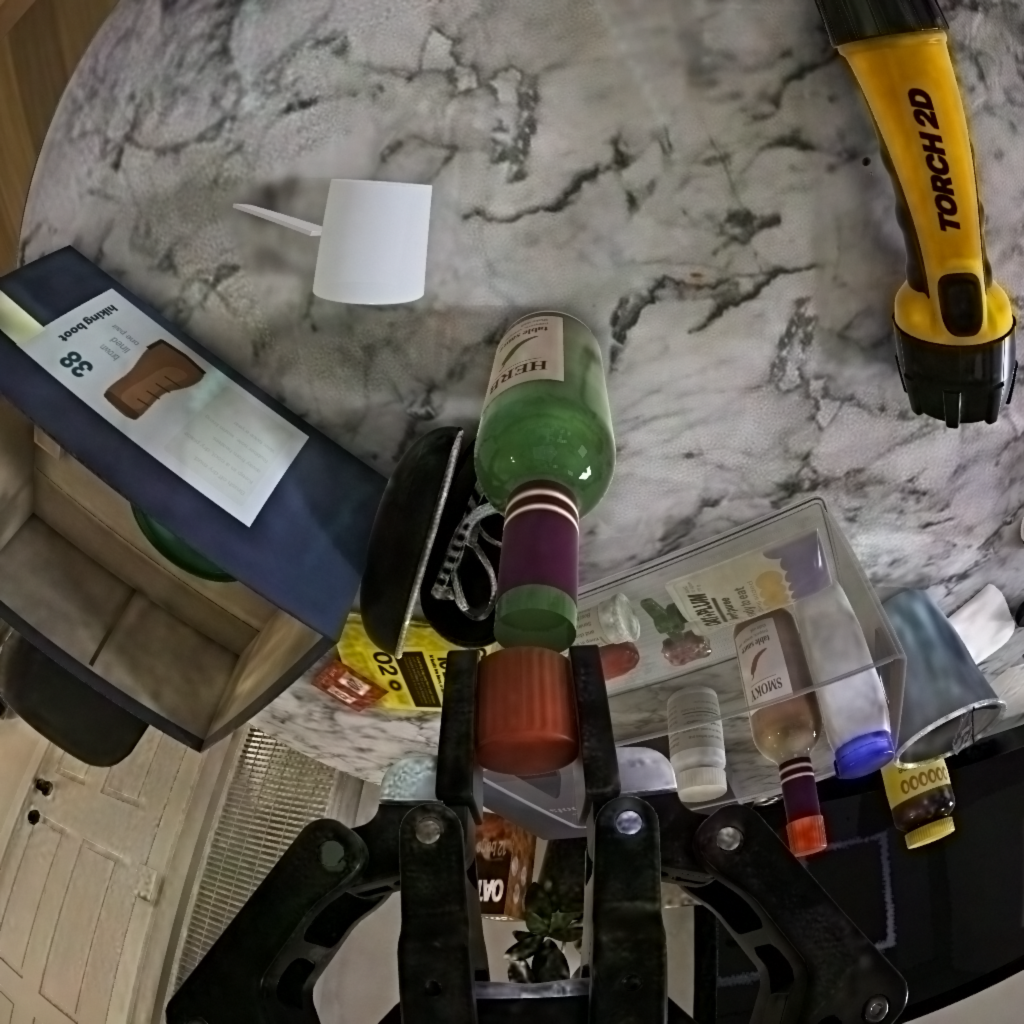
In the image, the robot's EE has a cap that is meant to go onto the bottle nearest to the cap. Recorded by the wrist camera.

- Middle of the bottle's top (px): (534, 634)
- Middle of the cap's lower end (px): (523, 674)
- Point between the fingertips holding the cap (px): (523, 671)
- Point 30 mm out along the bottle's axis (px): (527, 745)
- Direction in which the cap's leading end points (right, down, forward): [-0.01, -0.65, 0.76]
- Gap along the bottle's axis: 10.8 mm
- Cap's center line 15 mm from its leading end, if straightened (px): (518, 730)
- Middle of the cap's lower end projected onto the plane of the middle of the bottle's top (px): (526, 637)

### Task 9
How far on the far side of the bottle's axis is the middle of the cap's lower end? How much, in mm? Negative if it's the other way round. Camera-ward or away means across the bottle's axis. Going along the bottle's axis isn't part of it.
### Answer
1.6
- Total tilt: 5.3 deg
